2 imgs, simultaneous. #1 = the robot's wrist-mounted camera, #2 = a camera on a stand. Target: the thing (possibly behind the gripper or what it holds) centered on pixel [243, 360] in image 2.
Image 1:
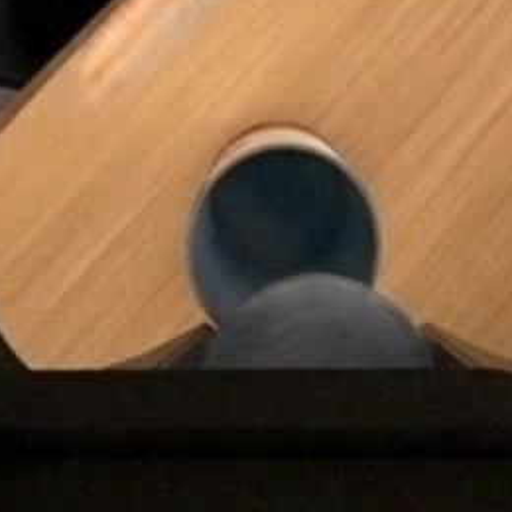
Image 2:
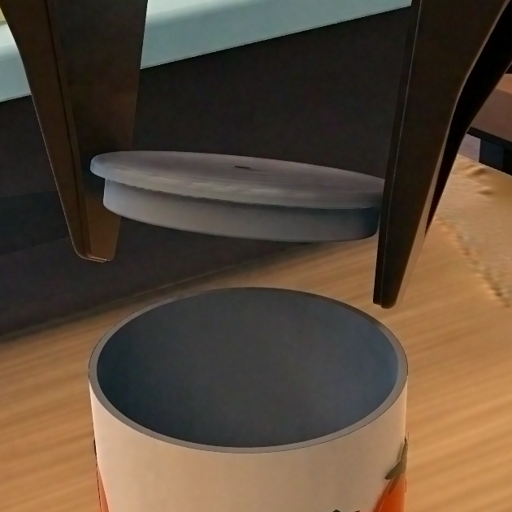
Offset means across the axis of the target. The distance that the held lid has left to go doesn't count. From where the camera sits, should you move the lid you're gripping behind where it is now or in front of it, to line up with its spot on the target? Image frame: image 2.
In front
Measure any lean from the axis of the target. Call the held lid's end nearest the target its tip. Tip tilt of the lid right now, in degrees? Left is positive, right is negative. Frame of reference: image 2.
+8°
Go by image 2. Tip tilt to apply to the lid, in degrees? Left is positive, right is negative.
-8°
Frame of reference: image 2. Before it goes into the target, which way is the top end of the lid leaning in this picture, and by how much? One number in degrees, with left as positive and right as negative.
-8°
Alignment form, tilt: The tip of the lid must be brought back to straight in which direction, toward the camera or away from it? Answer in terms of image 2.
The tip must be brought back 16° away from the camera.
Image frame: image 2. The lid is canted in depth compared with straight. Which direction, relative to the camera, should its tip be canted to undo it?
Away from the camera
